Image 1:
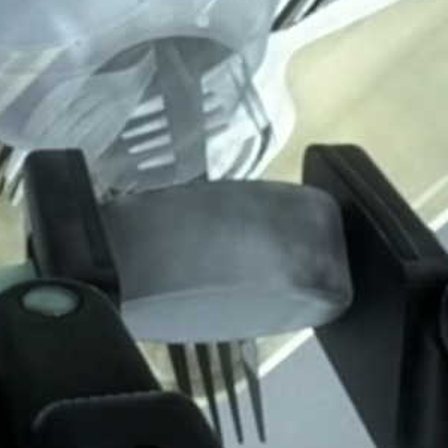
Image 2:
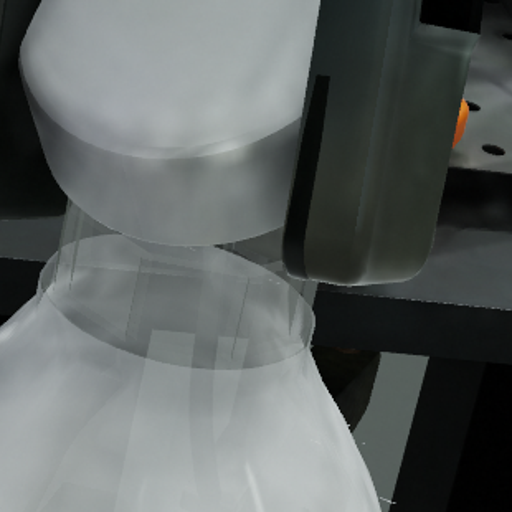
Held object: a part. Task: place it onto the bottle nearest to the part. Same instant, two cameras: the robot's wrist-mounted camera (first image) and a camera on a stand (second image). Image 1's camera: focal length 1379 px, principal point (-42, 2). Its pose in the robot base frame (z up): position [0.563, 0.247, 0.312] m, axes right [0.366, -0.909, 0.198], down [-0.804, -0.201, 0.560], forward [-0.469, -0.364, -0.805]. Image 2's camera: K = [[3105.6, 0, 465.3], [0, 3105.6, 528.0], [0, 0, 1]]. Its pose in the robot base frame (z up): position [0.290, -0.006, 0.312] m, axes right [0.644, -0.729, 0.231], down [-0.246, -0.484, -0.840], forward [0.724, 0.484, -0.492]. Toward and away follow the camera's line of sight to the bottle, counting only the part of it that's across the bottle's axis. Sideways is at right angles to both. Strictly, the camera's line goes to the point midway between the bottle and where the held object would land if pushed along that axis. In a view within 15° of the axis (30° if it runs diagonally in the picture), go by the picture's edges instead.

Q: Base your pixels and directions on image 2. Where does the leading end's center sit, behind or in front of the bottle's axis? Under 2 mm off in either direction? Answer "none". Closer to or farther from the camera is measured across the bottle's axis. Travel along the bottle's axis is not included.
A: none

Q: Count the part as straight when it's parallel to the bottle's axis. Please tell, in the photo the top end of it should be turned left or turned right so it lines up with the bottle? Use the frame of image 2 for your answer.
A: right

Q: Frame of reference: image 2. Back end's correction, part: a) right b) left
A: a

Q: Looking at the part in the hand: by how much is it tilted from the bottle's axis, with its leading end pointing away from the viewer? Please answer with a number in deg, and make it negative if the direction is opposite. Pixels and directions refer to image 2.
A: +27

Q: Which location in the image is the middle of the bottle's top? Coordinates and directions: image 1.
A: (184, 162)

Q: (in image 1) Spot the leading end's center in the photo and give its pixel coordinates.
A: (206, 214)

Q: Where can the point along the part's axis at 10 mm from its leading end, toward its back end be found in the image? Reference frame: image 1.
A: (216, 301)

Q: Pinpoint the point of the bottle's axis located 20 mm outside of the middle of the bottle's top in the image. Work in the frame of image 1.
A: (245, 282)

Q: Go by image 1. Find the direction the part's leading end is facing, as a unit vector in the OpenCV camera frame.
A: [-0.03, -0.91, 0.42]

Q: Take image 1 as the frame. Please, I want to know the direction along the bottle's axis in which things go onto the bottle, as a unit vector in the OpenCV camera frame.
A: [-0.20, -0.56, 0.80]

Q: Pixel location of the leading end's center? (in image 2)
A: (212, 119)

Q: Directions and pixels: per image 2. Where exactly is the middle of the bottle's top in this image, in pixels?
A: (197, 211)

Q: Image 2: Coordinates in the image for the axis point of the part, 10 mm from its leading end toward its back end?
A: (193, 40)

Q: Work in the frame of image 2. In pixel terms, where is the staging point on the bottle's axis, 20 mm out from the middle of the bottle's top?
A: (241, 3)

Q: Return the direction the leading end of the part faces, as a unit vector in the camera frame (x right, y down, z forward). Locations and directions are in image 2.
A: [0.09, 0.55, 0.83]

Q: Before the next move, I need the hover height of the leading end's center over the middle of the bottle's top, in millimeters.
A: 8.9 mm

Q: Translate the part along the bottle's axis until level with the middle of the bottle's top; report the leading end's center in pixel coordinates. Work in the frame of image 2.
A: (193, 210)

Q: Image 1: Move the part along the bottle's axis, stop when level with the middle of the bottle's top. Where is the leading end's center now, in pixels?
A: (180, 163)

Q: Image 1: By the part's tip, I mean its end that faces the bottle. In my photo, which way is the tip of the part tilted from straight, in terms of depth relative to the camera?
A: Toward the camera

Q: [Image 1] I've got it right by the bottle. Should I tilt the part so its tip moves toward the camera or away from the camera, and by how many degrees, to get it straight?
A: Tip away from the camera, 25°
